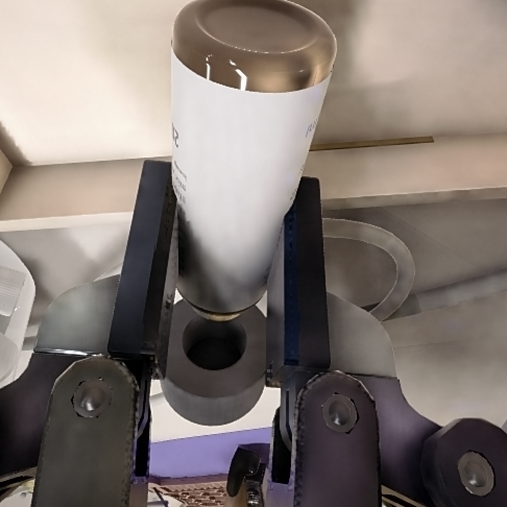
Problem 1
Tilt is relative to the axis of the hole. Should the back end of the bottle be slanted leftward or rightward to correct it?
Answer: It should be slanted leftward.

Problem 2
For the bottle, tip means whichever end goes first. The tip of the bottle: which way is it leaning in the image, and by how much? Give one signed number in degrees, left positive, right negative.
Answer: 3°

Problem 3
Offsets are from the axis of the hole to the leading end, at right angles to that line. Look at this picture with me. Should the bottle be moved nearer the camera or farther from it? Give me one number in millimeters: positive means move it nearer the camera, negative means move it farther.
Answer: -19.2 mm

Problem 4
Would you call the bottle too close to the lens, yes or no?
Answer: Yes

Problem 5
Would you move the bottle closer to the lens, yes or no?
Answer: No
